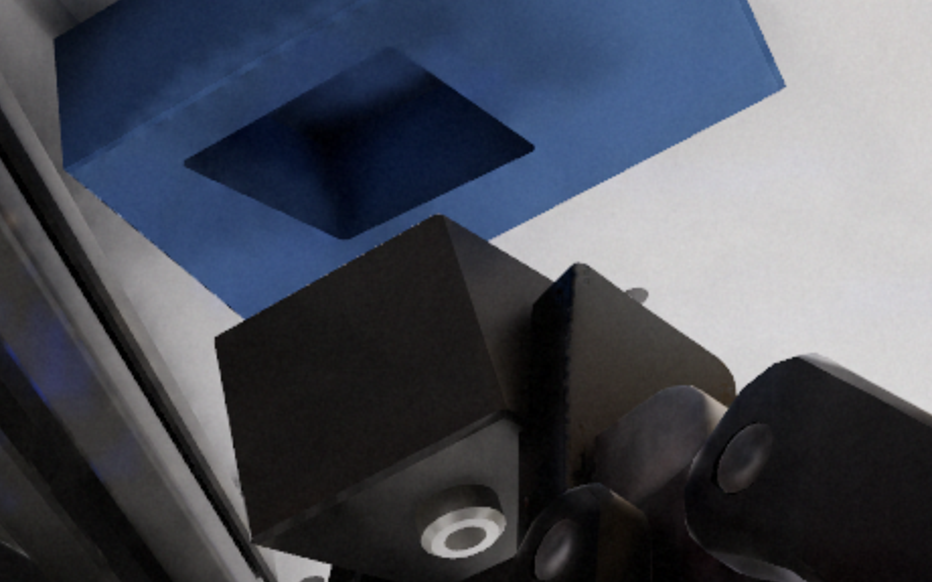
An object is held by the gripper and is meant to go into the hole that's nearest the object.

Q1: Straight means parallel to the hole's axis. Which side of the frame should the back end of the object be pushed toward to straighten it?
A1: Left

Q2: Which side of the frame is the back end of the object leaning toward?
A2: Right

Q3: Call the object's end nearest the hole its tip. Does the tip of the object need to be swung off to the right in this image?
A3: Yes.

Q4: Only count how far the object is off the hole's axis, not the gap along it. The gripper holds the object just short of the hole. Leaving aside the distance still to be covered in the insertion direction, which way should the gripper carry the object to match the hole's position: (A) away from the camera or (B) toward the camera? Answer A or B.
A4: A

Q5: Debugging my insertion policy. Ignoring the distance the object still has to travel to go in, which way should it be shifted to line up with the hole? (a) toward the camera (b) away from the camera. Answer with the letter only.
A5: b
